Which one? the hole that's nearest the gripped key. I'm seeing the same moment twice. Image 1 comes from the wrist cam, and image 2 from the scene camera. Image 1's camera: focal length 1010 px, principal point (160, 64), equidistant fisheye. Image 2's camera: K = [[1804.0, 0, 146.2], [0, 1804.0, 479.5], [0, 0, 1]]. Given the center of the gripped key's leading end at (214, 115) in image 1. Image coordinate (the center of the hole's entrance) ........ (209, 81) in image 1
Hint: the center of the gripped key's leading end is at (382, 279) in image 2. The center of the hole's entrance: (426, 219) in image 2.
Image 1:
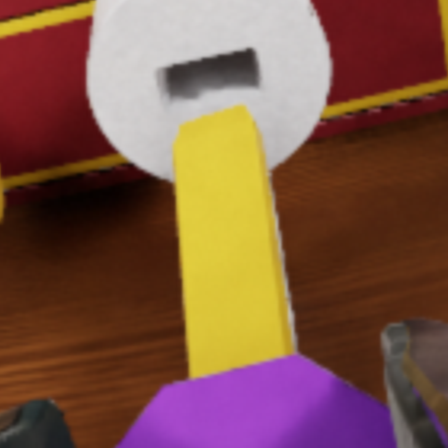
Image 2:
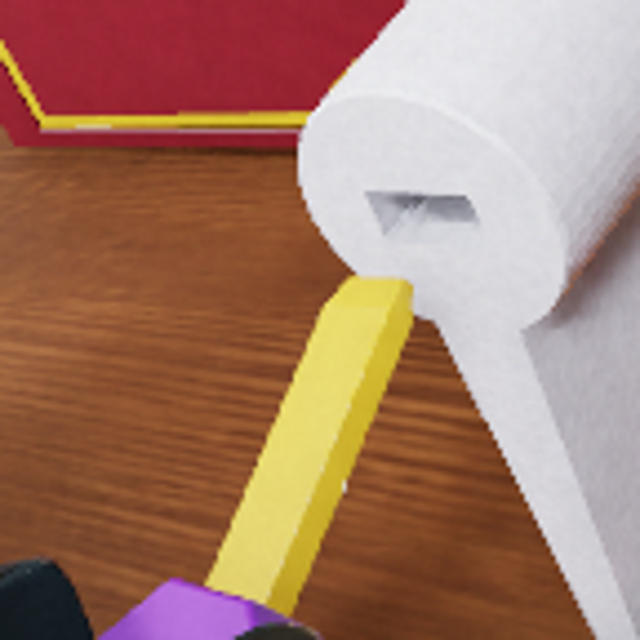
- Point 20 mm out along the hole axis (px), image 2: (289, 392)
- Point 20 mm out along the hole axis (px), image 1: (223, 185)
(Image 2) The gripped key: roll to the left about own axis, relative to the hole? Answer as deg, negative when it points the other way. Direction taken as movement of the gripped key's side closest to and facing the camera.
12
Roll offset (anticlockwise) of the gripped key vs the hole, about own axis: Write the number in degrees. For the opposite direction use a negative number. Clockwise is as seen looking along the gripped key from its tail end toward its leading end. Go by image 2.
12
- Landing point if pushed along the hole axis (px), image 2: (427, 223)
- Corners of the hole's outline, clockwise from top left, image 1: (153, 68), (255, 46), (265, 94), (165, 115)
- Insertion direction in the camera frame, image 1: [-0.01, -0.41, 0.91]
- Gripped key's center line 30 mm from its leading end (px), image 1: (247, 414)
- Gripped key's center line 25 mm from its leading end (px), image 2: (258, 574)
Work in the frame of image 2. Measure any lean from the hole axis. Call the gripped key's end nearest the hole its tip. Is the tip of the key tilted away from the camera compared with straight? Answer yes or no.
no
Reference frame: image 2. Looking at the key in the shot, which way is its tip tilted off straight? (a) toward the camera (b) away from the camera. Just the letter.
a
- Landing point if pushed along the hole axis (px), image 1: (210, 85)
